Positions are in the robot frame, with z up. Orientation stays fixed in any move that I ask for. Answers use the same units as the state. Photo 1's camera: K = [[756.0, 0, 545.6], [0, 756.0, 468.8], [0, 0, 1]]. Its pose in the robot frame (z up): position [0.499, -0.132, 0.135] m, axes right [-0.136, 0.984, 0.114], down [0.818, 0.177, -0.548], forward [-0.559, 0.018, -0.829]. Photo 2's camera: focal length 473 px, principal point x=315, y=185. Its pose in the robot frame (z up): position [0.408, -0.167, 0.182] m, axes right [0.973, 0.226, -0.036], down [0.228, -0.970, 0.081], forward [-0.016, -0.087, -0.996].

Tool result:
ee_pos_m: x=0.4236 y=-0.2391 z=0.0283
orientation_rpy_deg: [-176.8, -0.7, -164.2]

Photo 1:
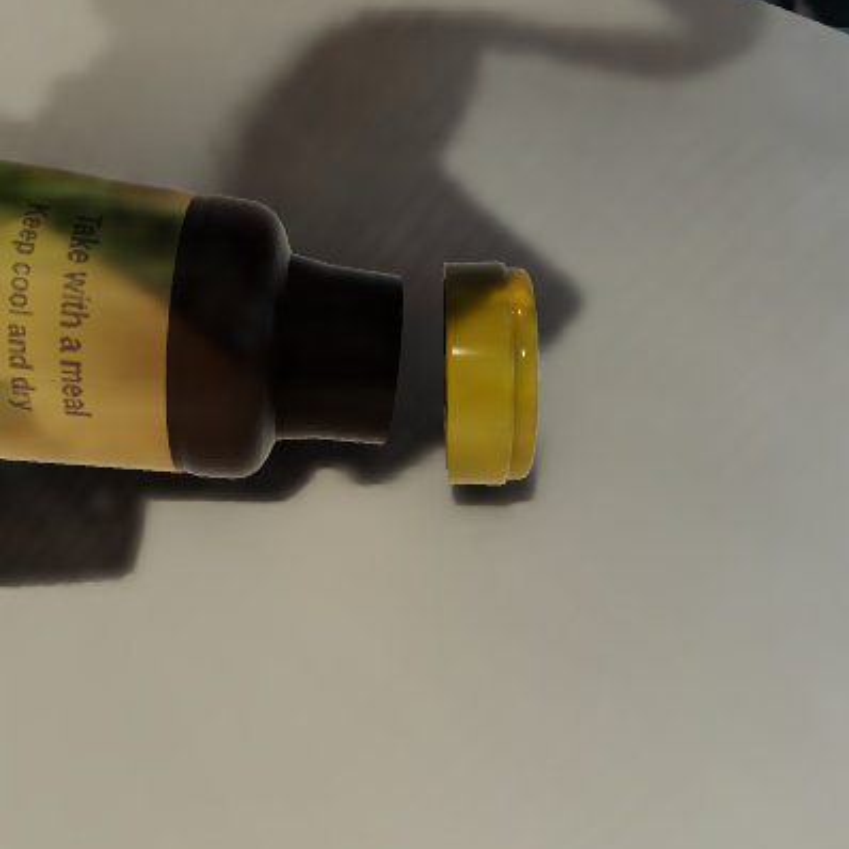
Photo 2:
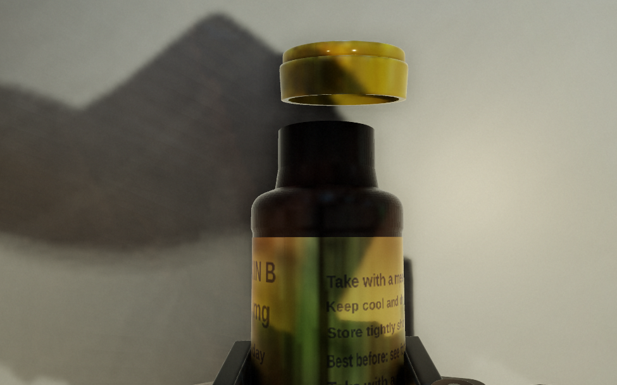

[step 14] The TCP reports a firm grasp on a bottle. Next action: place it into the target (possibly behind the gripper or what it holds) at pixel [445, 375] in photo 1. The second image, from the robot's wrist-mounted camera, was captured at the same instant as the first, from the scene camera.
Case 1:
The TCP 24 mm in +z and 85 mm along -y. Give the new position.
x=0.4236 y=-0.3241 z=0.0523
